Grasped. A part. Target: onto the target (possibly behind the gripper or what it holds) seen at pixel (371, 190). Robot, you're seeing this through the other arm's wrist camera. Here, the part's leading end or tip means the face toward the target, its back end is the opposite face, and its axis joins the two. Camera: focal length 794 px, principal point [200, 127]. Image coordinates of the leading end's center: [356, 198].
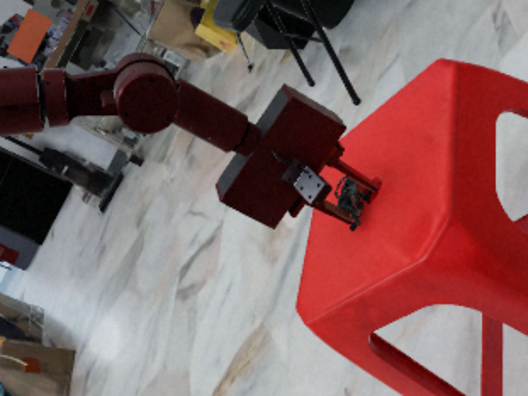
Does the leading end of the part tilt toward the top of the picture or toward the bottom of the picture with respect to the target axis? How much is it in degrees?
2° down
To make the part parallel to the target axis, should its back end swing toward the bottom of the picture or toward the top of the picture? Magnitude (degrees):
2° down
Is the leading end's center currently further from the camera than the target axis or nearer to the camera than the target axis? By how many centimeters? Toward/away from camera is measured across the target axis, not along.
Can't tell exactly from this view: probably between 0.30 cm nearer and 1.60 cm further. I'd look again from closer, or from another side.
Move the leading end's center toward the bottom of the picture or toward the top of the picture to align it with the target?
up
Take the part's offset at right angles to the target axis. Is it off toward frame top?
No
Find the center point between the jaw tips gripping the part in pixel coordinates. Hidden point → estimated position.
[361, 202]
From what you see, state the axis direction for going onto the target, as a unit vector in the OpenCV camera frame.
[0.87, 0.45, 0.22]
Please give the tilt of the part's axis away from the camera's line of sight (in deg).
62
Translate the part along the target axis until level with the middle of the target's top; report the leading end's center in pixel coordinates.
[360, 200]
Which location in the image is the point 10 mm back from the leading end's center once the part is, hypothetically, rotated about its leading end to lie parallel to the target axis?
[349, 194]
